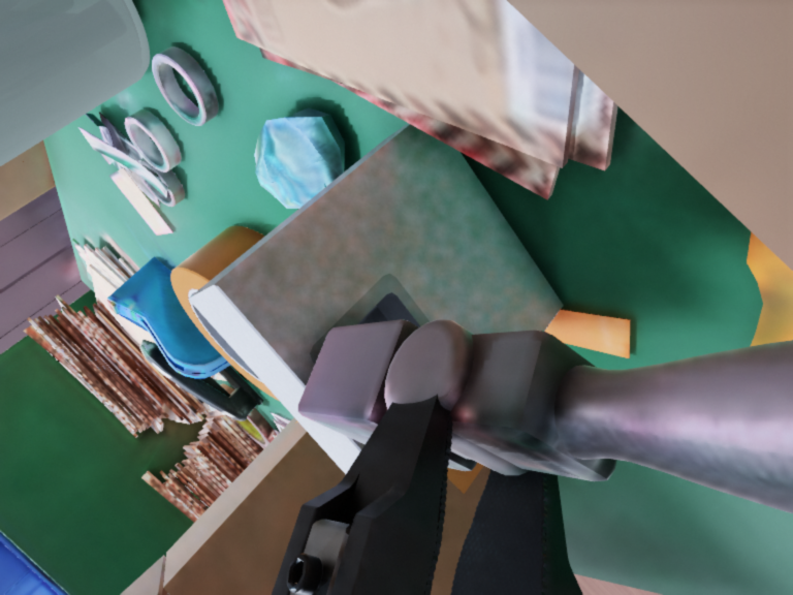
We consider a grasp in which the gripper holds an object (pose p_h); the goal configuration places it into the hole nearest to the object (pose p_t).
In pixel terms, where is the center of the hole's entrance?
(399, 370)
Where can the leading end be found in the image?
(360, 392)
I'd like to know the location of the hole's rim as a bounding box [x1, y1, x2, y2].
[325, 289, 463, 454]
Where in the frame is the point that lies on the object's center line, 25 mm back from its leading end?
(421, 396)
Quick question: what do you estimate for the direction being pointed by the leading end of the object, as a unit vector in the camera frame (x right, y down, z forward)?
[-0.60, 0.10, 0.80]
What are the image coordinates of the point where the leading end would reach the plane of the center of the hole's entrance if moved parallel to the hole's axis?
(345, 392)
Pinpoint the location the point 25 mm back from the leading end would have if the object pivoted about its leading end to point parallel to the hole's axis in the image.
(414, 395)
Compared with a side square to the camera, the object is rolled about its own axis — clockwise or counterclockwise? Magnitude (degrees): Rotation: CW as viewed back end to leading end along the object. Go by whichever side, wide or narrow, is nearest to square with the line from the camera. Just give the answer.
20° clockwise
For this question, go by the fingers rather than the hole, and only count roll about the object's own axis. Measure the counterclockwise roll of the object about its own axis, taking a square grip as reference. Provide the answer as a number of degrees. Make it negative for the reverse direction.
0
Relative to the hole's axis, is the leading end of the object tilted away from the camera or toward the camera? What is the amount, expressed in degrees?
5° toward
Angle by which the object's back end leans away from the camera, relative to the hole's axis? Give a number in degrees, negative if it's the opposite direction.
+5
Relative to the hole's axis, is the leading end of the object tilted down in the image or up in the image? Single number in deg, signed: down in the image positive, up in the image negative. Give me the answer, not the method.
-1
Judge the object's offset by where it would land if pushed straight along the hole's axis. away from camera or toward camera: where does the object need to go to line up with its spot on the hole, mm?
away from camera, 17.0 mm
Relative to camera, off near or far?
Near
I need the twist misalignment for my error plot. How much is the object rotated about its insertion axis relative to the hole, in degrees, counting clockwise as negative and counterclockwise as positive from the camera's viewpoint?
22°
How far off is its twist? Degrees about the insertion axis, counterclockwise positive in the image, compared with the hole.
+22
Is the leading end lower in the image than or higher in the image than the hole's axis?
Lower
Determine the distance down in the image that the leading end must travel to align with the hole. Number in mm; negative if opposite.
-5.9
